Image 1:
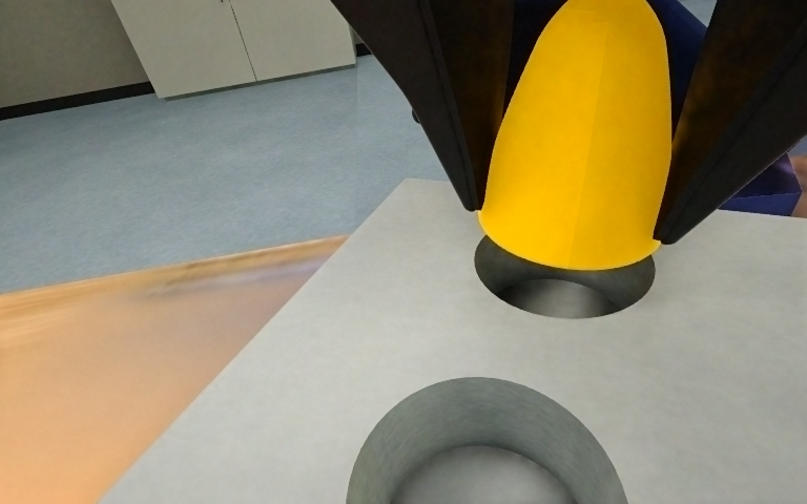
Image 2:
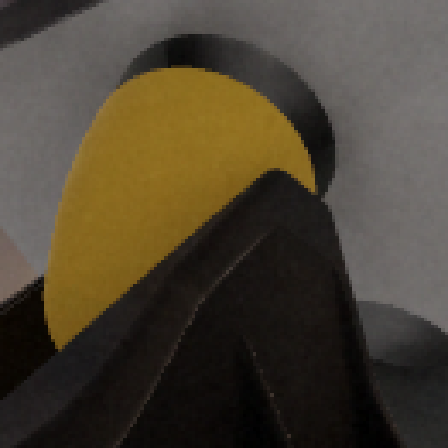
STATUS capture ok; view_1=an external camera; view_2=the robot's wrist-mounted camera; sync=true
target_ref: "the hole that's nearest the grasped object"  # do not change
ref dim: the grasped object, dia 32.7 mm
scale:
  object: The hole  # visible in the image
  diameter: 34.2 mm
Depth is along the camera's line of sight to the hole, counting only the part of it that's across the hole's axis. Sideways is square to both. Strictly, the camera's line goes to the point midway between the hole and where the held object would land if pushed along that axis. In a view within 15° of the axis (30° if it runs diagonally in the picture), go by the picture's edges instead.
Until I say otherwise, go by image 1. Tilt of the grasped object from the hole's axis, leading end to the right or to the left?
left
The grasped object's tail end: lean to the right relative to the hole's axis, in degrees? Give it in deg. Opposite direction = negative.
4
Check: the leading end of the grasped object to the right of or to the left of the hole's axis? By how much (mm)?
0 mm
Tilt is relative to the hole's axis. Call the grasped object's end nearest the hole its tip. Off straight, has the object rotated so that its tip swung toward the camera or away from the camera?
Toward the camera
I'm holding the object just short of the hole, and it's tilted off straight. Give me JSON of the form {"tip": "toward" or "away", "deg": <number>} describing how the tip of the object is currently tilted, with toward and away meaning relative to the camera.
{"tip": "toward", "deg": 3}
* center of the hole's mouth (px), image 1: x=559, y=257
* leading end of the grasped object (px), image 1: x=565, y=219
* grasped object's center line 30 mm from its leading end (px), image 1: x=596, y=47
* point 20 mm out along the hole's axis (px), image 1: x=567, y=168
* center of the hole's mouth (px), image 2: x=221, y=138
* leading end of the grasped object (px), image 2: x=201, y=172
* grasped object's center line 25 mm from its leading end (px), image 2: x=132, y=280
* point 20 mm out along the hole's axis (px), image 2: x=170, y=221
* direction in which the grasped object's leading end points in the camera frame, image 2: [0.29, -0.45, 0.84]
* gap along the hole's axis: 9 mm
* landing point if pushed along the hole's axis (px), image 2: x=223, y=136
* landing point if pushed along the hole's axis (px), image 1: x=561, y=257
